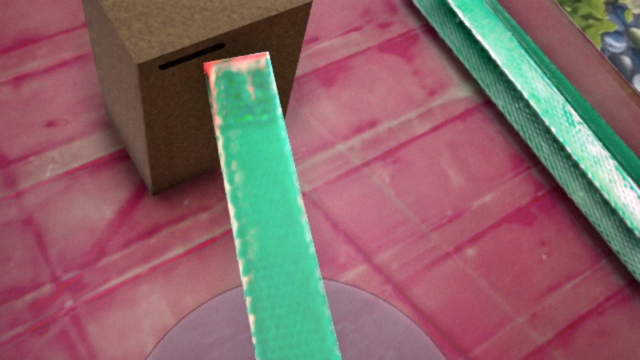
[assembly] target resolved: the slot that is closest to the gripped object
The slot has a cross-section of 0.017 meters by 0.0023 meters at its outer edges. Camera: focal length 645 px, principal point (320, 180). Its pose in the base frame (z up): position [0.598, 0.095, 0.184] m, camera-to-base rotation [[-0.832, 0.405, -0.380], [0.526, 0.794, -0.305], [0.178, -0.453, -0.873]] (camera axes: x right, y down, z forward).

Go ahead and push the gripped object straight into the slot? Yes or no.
No. Tilt the gripped object's rear end 16° right and 8° away from the camera, pivoting on its leading end. Roll it 6° clockwise, as seen from its rear end. Move the gripped object 8 mm left and 3 mm towards the camera. Then guide it straight in.
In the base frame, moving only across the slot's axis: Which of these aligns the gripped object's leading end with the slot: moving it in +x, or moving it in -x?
+x
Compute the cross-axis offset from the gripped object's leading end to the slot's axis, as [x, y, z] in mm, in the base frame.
[8.5, 0.0, -0.6]
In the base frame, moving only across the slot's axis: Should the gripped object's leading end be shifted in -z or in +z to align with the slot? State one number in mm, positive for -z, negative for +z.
+1
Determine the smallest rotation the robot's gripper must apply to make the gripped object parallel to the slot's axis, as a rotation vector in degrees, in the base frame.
[-1, 0, 18]
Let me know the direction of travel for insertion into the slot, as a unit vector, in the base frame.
[0.00, -1.00, 0.00]
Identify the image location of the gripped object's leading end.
(235, 58)
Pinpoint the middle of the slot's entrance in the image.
(192, 56)
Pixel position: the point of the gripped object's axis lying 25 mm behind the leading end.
(258, 149)
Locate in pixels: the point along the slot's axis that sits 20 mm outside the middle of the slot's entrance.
(234, 123)
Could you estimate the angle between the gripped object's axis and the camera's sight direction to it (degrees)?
52
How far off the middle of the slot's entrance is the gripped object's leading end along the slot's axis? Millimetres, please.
5 mm
